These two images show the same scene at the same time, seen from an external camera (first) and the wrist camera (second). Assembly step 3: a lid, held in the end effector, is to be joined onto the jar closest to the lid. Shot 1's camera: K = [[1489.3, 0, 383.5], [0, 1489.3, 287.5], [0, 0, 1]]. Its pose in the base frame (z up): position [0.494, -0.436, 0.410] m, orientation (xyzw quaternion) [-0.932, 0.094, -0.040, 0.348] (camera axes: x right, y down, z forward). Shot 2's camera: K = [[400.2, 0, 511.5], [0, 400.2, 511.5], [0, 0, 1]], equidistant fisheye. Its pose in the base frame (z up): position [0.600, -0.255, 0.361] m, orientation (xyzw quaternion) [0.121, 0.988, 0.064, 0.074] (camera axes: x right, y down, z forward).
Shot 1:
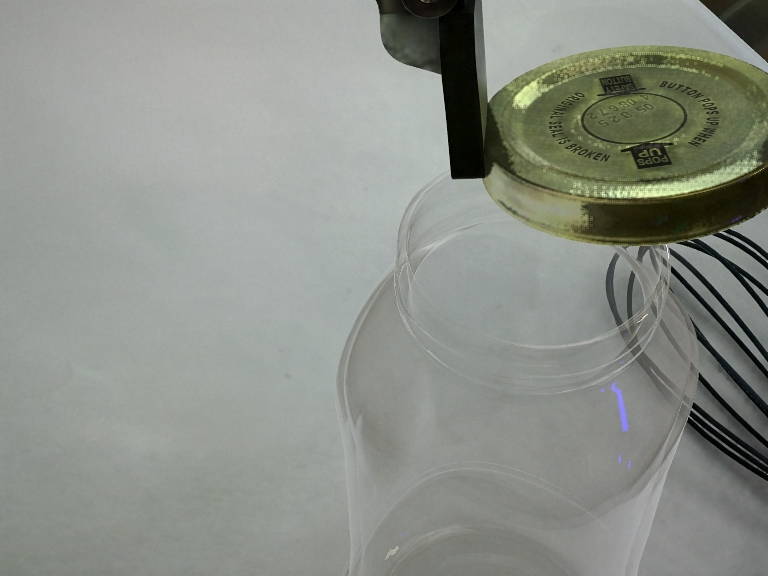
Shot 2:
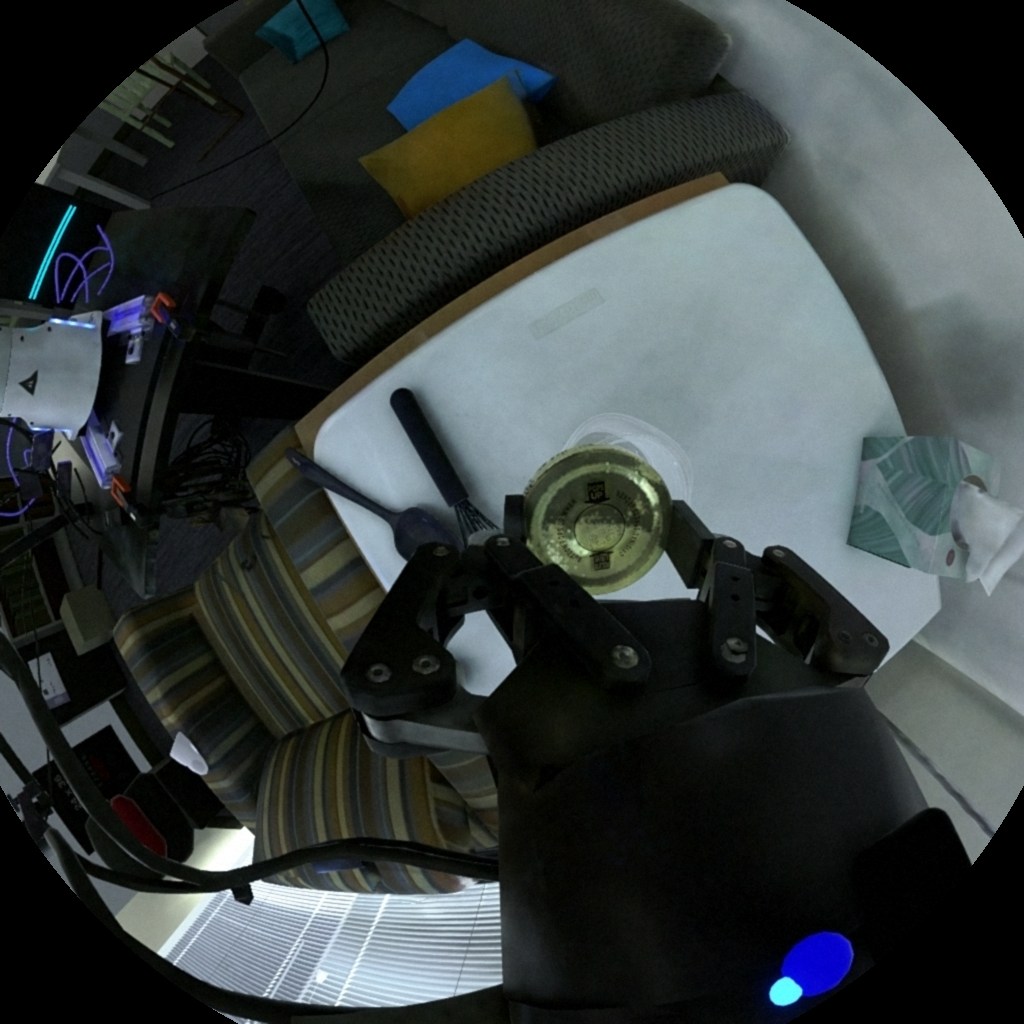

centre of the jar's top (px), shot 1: (533, 242)
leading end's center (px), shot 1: (636, 160)
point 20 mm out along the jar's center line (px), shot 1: (542, 177)
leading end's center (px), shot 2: (594, 518)
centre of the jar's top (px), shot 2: (633, 497)
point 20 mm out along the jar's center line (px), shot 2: (641, 502)
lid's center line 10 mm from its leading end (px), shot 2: (598, 527)
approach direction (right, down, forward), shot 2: [0.13, -0.14, 0.98]
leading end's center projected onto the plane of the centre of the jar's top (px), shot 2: (591, 511)
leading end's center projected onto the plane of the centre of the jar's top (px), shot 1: (624, 222)
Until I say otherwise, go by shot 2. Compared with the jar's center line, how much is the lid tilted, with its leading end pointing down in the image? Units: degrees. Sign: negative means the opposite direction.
-13.3
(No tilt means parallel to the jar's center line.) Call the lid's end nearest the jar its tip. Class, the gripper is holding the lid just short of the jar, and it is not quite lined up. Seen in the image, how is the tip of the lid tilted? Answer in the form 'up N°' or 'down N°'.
up 13.3°
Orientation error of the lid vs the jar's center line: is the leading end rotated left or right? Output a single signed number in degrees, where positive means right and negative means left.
-8.0
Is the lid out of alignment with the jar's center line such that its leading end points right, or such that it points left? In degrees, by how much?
left, 8.0 degrees
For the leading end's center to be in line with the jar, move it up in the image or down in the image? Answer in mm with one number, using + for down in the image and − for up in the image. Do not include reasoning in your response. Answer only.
-7
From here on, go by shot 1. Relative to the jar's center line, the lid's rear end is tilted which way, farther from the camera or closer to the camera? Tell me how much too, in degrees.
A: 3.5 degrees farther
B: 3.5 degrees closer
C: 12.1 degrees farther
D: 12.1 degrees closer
C
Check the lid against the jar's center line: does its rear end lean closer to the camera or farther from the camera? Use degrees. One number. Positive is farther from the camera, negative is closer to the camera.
+12.1
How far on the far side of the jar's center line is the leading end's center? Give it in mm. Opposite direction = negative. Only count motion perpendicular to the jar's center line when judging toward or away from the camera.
+10
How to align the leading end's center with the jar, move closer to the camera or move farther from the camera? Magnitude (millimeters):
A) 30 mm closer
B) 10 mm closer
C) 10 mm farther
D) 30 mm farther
B
